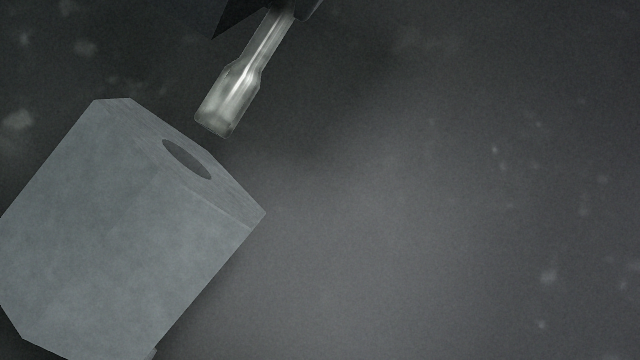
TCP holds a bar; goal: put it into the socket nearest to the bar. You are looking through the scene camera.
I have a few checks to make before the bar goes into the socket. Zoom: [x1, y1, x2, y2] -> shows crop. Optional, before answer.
[60, 0, 310, 250]
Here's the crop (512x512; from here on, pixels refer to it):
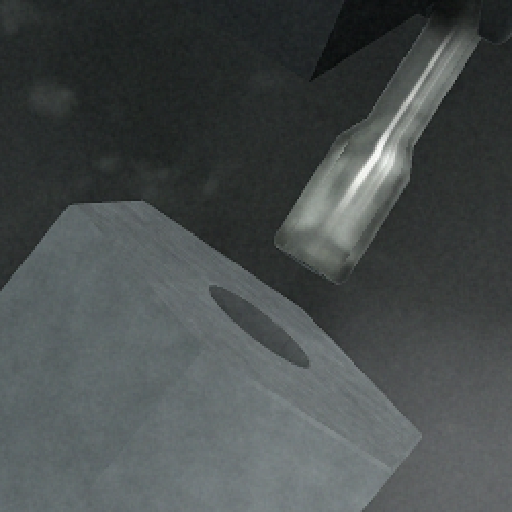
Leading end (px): (305, 266)
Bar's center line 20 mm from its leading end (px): (385, 139)
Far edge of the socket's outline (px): (267, 316)
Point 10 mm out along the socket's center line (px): (306, 269)
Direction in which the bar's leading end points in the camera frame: [-0.52, 0.85, -0.06]
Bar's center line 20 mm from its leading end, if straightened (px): (400, 150)
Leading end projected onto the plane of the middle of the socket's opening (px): (257, 325)

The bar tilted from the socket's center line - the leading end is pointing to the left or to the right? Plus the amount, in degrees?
Right, 7 degrees

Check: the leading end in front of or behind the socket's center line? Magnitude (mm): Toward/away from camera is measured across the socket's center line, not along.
In front, 0.3 mm

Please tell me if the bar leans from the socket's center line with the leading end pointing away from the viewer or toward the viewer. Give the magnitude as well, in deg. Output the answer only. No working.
Toward, 12 degrees

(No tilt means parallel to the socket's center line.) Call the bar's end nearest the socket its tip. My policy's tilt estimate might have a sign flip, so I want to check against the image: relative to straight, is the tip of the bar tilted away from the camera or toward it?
The tip is tilted toward the camera.
